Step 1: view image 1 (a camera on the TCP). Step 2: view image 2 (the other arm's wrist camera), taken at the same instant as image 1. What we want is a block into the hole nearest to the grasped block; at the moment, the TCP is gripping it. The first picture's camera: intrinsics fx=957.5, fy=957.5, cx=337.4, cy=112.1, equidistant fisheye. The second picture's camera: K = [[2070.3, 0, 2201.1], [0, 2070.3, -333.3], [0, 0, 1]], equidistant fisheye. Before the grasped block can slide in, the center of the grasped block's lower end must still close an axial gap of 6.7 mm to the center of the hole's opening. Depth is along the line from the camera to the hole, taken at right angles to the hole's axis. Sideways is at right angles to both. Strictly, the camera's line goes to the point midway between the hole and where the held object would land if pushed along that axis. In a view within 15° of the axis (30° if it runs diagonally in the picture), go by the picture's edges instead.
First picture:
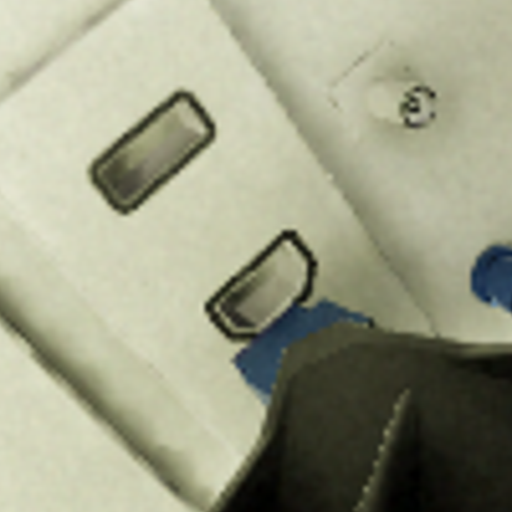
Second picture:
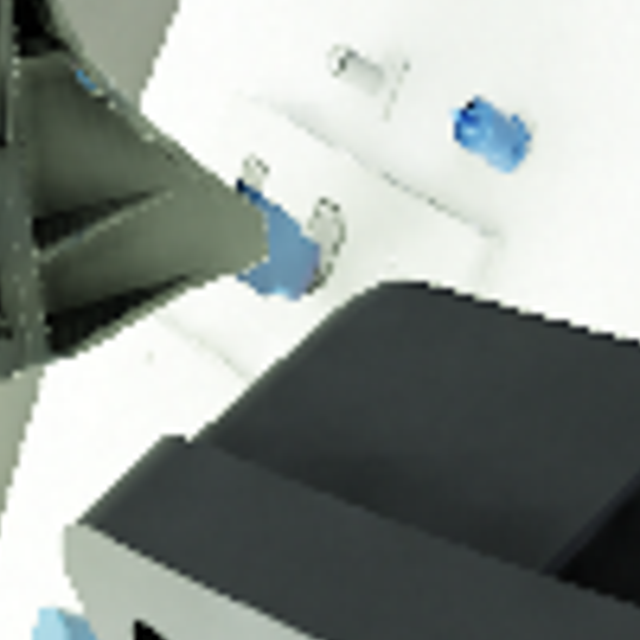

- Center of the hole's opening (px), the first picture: (266, 292)
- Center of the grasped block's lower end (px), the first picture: (272, 345)
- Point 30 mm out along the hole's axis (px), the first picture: (344, 348)
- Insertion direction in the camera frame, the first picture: [-0.50, -0.16, 0.85]
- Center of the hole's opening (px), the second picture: (318, 248)
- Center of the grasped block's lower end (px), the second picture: (303, 271)
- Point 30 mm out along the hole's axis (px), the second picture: (236, 207)
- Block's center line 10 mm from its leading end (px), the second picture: (276, 254)
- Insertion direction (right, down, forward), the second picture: [-0.03, 0.51, 0.86]
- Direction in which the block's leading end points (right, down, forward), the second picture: [0.02, 0.59, 0.80]
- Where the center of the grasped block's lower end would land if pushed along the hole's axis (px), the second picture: (322, 280)
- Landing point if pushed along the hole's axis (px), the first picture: (257, 332)
